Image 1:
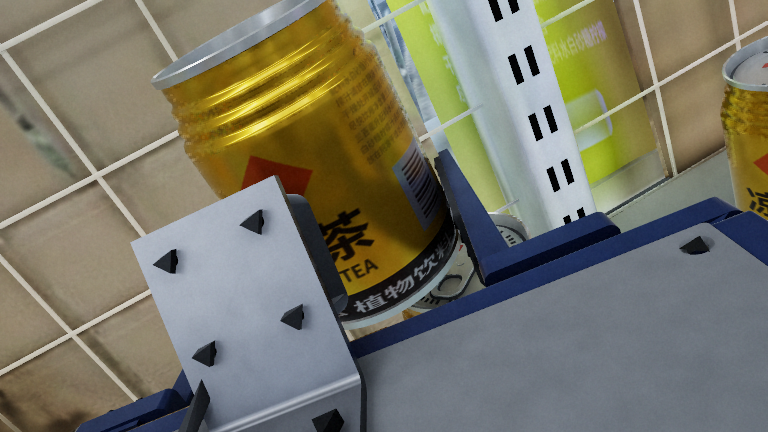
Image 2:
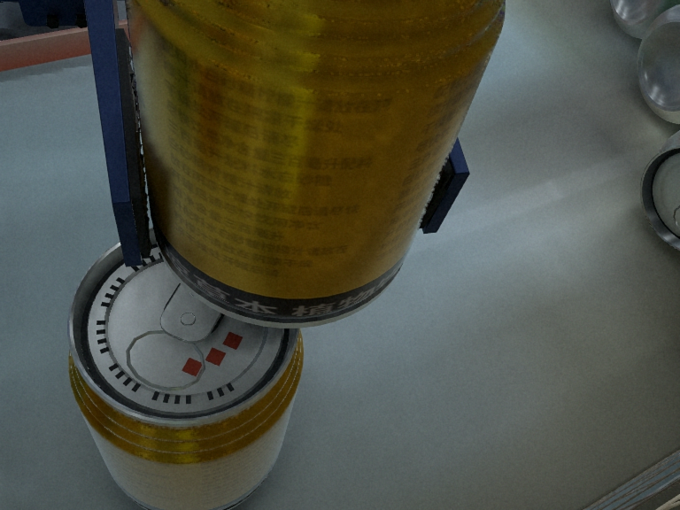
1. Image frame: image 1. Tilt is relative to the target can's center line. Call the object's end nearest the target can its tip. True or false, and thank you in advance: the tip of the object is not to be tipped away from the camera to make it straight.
True
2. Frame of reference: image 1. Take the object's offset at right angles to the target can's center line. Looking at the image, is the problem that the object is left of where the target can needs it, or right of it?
It's left of it.
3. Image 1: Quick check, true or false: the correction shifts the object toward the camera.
False
